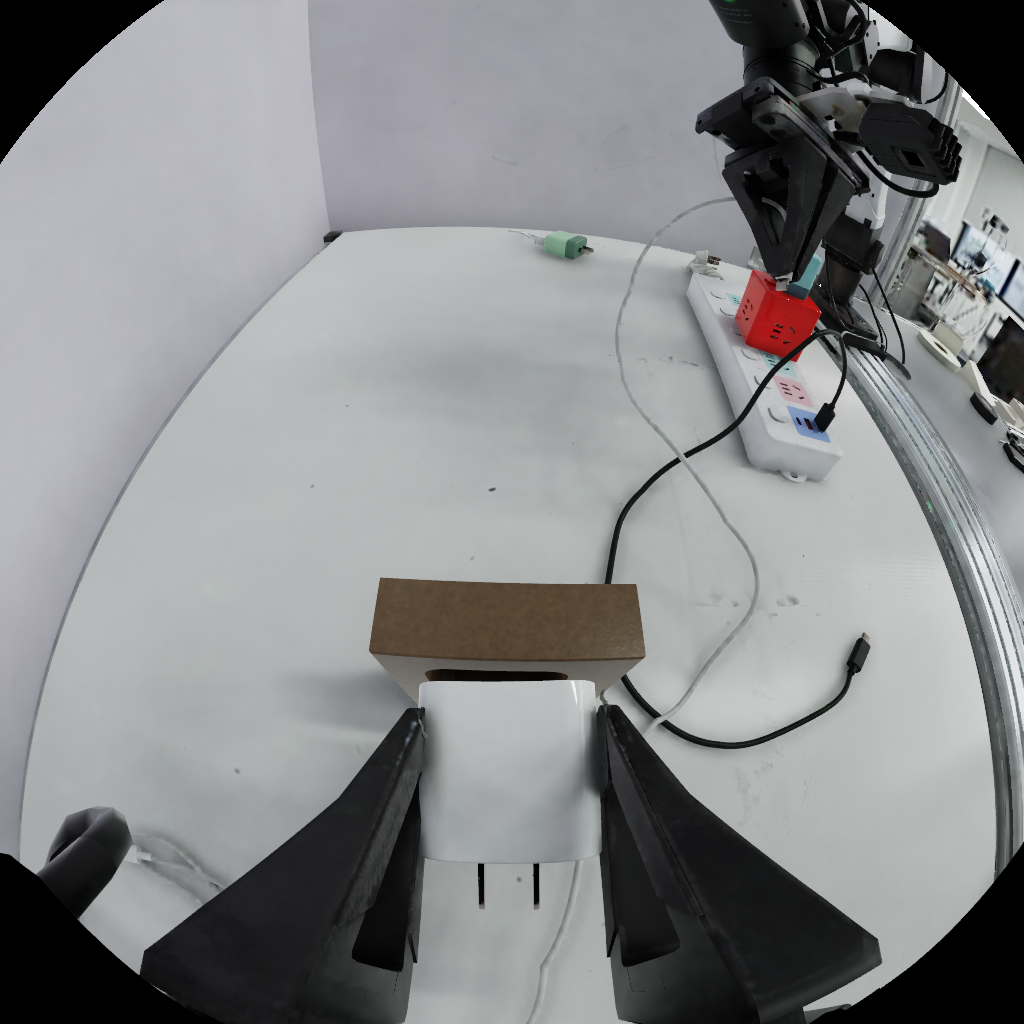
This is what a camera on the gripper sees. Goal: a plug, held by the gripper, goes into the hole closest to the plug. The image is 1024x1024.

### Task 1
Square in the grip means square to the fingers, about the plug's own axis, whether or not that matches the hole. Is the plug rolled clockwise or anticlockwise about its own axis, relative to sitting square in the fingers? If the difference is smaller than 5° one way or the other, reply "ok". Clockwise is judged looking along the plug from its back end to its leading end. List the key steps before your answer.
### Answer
Across its leading end, its midline runs from (424, 688) to (591, 686)
Square in the fingers, that would run from (424, 687) to (590, 687)
So it's rolled about 2° anticlockwise
Answer: ok
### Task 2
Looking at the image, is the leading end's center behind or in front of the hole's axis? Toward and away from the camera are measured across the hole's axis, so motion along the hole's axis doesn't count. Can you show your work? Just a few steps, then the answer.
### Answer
Leading end at (507, 689), hole at (496, 681)
Gap along the axis ≈ 7.6 mm
Pushed straight in, it lands at (507, 661)
Its miss has a component of 19.8 px toward the viewer
Scale that way ≈ 0.83 px/mm
Offset = 19.8 / 0.83 = 23.9 mm
Answer: In front
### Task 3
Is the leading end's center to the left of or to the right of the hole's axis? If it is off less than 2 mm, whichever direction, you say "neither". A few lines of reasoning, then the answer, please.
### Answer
Leading end at (507, 689), hole at (496, 681)
Gap along the axis ≈ 7.6 mm
Pushed straight in, it lands at (507, 661)
Its miss has a component of 10.9 px to the right
Scale that way ≈ 3.52 px/mm
Offset = 10.9 / 3.52 = 3.1 mm
Answer: Right
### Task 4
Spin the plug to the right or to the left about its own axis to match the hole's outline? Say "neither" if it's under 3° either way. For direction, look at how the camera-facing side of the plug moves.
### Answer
Right
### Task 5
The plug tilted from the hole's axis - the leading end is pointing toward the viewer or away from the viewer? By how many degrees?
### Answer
Toward, 3°
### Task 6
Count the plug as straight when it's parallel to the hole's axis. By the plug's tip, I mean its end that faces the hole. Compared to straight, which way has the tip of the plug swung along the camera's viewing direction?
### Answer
Toward the camera
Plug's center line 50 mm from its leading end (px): (509, 880)
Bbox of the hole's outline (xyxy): [425, 669, 567, 690]
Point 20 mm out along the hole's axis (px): (495, 744)
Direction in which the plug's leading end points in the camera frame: [-0.01, -0.85, 0.53]
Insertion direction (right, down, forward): [0.01, -0.81, 0.58]
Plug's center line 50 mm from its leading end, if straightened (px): (505, 883)
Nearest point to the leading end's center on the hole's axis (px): (495, 704)
